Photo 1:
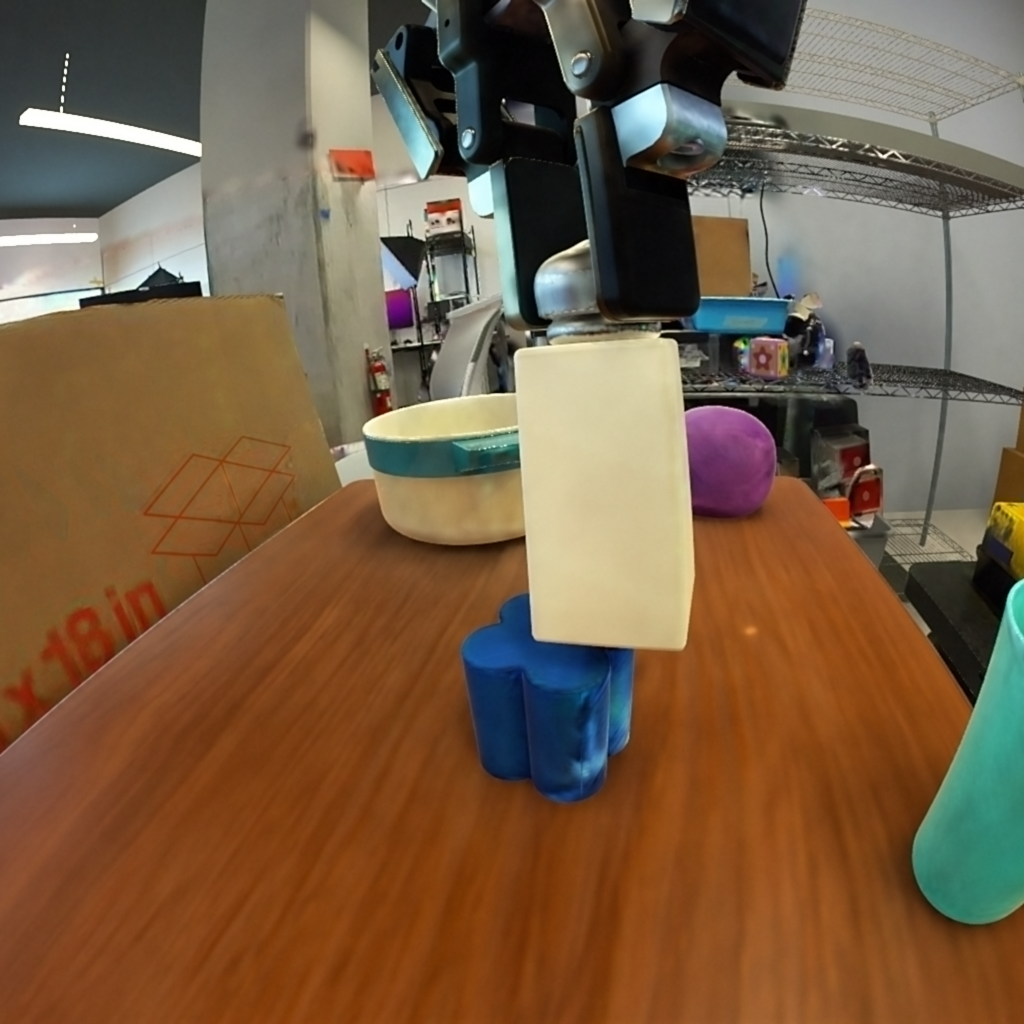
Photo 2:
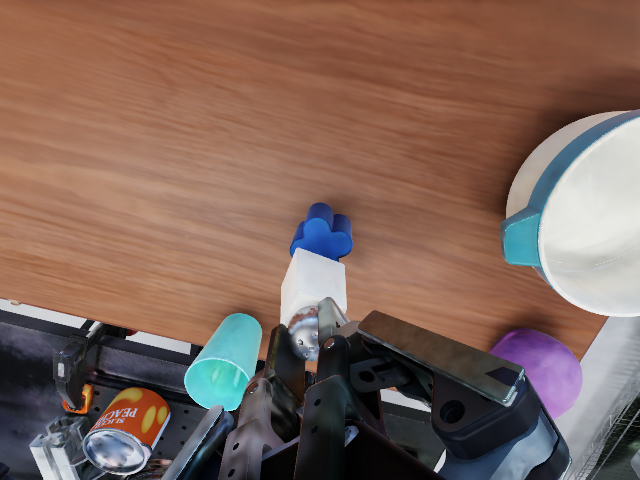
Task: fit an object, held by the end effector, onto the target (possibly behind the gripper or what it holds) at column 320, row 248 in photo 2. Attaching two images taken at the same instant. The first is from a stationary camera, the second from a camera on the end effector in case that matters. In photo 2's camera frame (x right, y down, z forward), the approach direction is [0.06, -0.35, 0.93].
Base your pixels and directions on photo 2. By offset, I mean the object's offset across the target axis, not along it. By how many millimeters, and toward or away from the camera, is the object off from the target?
17 mm away from the camera.

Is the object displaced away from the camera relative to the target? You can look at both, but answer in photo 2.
Yes

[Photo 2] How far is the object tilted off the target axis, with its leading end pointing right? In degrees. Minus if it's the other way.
-4

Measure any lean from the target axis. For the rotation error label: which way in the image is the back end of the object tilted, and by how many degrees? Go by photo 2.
Right, 4°

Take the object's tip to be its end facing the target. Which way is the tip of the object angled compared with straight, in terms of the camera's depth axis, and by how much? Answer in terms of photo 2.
Away from the camera, 2°

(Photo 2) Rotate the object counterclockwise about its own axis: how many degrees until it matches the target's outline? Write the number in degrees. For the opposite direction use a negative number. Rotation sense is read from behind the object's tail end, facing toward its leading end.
-11

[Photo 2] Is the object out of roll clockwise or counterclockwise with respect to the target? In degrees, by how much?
11° counterclockwise

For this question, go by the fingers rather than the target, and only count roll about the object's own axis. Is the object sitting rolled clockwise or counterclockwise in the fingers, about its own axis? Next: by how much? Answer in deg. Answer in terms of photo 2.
34° counterclockwise
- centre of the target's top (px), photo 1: (549, 634)
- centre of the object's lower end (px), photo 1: (621, 608)
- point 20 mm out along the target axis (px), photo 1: (545, 561)
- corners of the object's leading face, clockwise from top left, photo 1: (573, 573), (694, 577), (685, 654), (530, 642)
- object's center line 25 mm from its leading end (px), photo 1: (617, 503)
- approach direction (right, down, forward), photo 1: [0.08, 0.93, 0.36]
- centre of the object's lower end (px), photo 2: (312, 275)
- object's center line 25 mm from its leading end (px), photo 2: (312, 292)
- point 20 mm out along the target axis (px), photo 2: (319, 260)
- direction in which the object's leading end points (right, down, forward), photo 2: [-0.01, -0.33, 0.94]
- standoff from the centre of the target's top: 9 mm
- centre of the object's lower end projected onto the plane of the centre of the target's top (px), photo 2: (313, 269)
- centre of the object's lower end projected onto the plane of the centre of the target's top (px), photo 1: (620, 639)

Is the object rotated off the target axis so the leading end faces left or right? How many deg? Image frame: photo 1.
2° right

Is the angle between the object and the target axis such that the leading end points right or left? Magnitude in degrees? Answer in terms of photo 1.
2° right

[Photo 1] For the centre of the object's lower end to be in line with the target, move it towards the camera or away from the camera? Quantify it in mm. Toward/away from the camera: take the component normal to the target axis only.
3 mm away

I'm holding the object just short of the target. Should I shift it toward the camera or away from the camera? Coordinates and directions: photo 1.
I should shift it away from the camera.
